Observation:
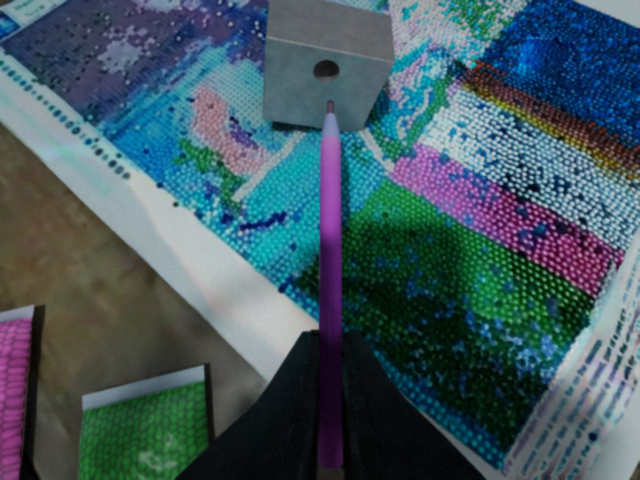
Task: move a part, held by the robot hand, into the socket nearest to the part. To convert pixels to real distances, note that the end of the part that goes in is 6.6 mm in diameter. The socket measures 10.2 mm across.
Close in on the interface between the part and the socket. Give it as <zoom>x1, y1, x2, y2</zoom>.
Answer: <zoom>230, 20, 410, 200</zoom>
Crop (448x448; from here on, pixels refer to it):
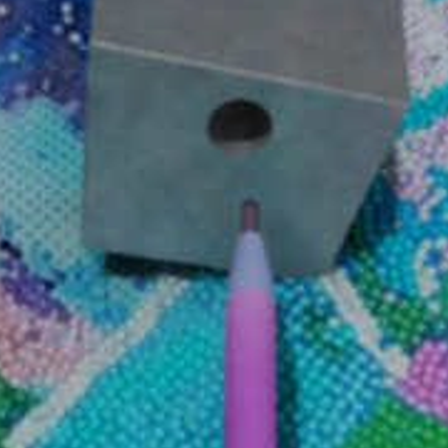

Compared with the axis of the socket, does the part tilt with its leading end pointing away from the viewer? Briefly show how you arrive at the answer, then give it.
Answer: If it were straight, the part would be seen about 46° from end-on
It's seen about 52° from end-on
Its rear end leans 52 - 46 = 6° away from the viewer, so its leading end points toward the viewer
Answer: No

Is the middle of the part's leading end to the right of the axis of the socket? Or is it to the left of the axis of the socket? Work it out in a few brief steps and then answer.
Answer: Leading end at (250,204), socket at (239,128)
Gap along the axis ≈ 15.1 mm
Pushed straight in, it lands at (250,127)
Its miss has a component of 10.3 px to the right
Scale that way ≈ 6.43 px/mm
Offset = 10.3 / 6.43 = 1.6 mm
Answer: Right

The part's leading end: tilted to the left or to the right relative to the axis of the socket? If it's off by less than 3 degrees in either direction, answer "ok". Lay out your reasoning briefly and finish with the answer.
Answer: Leading end at (250,204)
30 mm back along its center line: (250,389)
If it were straight, that would be at (250,379)
The difference has a component of 0.0 px to the left
At about 7.26 px/mm, that's 0.0 / 7.26 = 0.0 mm
Its rear end leans asin(0.0 / 30) = 0° that way
Answer: ok
